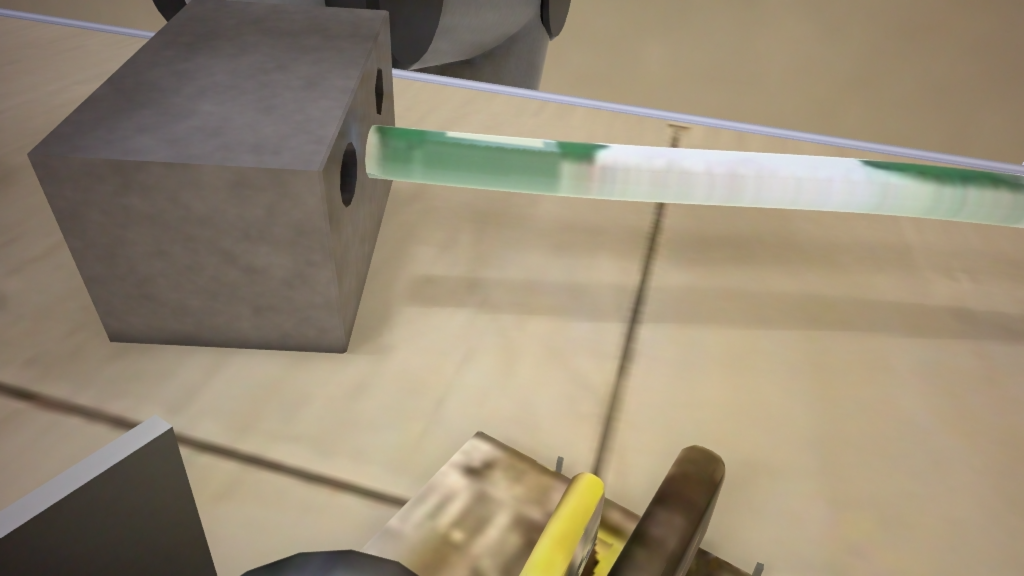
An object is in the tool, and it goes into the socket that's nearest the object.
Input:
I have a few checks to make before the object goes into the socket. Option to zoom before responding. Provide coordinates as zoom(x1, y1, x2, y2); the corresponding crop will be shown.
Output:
zoom(290, 30, 650, 390)
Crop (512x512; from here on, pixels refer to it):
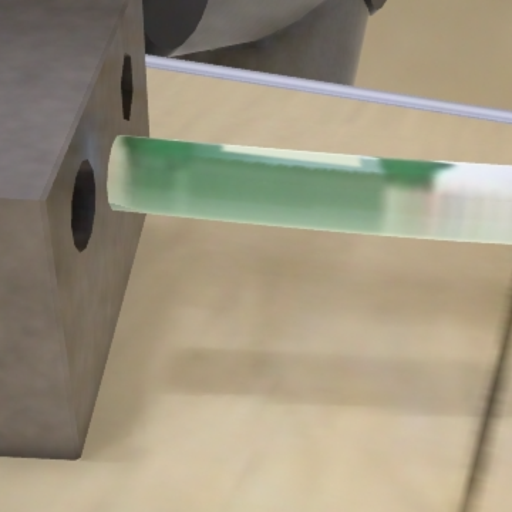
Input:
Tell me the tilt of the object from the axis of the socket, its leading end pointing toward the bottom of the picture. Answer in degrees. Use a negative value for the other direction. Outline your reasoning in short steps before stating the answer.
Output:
Leading end at (115, 172)
30 mm back along its center line: (359, 192)
If it were straight, that would be at (359, 186)
The difference has a component of 6.2 px toward the bottom of the picture
At about 8.22 px/mm, that's 6.2 / 8.22 = 0.8 mm
Its tail end leans asin(0.8 / 30) = 2° that way, so its leading end points toward the top of the picture
Answer: -2
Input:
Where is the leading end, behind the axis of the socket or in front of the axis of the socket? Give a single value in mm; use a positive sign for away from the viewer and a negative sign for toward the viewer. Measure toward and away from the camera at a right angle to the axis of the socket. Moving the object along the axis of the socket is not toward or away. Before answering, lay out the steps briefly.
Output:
Leading end at (115, 172), socket at (84, 206)
Gap along the axis ≈ 3.0 mm
Pushed straight in, it lands at (90, 170)
Its miss has a component of 6.1 px away from the viewer
Scale that way ≈ 1.72 px/mm
Offset = 6.1 / 1.72 = 3.5 mm
Answer: +3.5
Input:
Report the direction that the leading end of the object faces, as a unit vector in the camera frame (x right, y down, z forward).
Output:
[-1.00, -0.08, -0.03]
